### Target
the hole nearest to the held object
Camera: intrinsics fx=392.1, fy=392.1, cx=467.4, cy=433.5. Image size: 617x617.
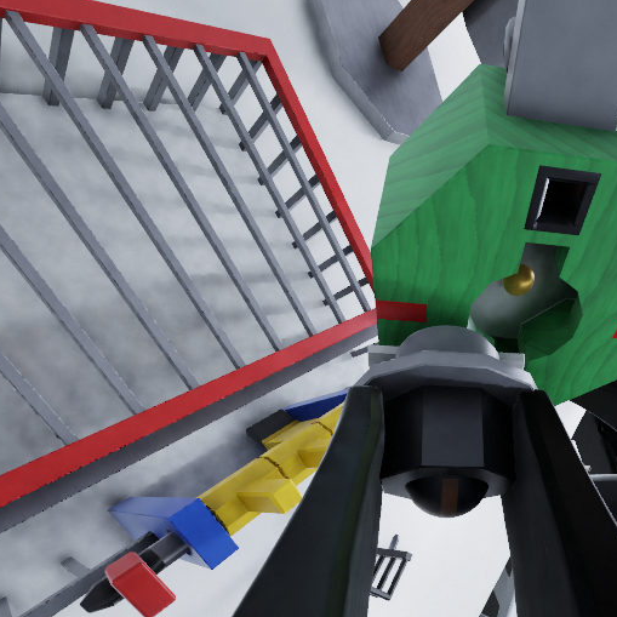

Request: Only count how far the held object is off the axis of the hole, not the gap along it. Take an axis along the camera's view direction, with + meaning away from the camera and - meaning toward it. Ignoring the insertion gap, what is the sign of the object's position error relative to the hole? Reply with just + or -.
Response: +
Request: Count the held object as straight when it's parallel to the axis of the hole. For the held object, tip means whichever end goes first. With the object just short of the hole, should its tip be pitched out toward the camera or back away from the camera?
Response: Back away from the camera
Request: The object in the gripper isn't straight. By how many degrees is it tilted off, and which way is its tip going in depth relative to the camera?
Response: 11°, tip toward the camera
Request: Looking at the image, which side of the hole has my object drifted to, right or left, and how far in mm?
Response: Left, 18.2 mm
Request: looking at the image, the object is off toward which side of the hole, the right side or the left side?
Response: the left side
